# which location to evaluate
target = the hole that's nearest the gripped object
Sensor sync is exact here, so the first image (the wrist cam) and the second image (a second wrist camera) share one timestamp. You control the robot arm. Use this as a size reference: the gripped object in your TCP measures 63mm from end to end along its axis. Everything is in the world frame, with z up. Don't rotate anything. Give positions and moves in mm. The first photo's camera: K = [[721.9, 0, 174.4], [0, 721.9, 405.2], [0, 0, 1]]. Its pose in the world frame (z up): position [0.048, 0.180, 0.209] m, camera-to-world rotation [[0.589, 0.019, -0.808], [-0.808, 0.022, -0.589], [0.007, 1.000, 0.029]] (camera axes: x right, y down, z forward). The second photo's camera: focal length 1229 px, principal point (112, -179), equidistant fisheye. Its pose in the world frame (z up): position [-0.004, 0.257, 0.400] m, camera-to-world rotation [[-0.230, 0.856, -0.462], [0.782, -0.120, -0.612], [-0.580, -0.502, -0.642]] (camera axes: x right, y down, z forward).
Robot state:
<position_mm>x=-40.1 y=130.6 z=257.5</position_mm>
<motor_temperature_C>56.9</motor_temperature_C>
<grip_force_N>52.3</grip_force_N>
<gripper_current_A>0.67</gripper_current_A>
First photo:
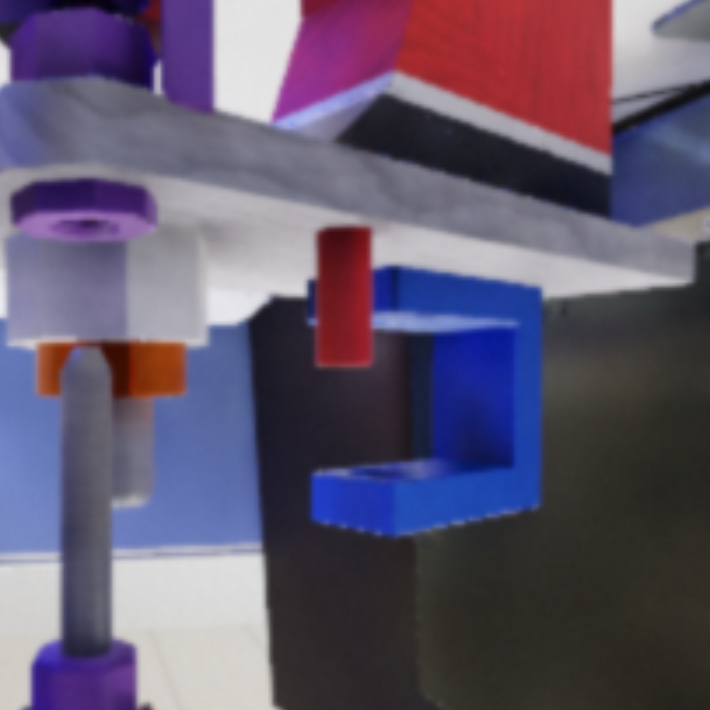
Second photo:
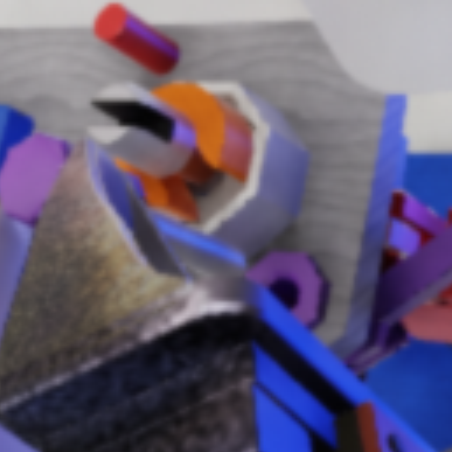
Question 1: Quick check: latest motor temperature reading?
56.9 C

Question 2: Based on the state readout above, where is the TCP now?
x=-40.1 y=130.6 z=257.5

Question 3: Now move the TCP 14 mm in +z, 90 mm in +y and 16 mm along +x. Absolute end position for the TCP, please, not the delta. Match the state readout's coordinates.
x=-24.1 y=220.6 z=271.5
